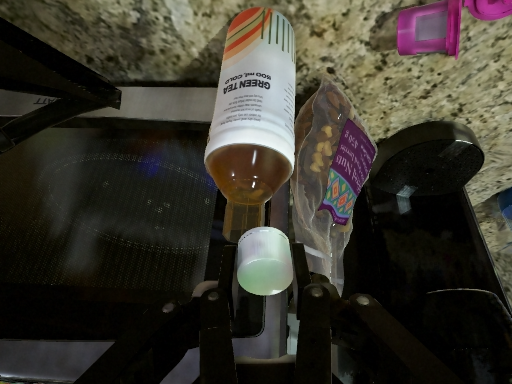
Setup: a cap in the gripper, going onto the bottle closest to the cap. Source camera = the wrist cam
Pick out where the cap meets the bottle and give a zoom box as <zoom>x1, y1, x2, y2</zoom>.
<zoom>190, 190, 340, 340</zoom>
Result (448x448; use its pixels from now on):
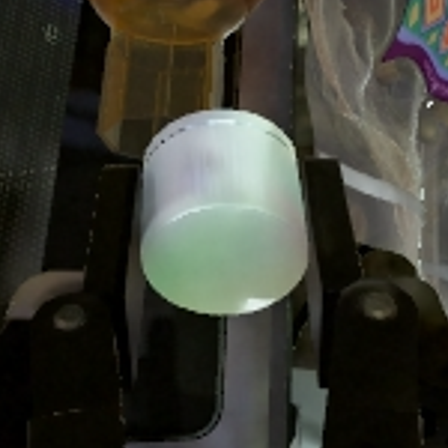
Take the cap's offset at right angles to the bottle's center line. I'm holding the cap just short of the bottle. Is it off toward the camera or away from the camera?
It's off toward the camera.
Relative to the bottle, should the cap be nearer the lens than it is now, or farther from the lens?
Farther
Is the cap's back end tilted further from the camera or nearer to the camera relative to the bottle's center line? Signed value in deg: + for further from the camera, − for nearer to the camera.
-22
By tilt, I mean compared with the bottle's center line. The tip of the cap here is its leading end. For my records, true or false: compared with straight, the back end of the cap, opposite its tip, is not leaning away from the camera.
True
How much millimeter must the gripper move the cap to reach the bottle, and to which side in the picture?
12.7 mm to the left
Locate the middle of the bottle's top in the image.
(158,139)
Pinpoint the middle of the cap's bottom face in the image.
(219,166)
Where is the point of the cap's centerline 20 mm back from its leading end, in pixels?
(220,247)
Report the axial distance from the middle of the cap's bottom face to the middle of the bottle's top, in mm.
9.0 mm
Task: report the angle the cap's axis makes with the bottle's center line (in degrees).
22°
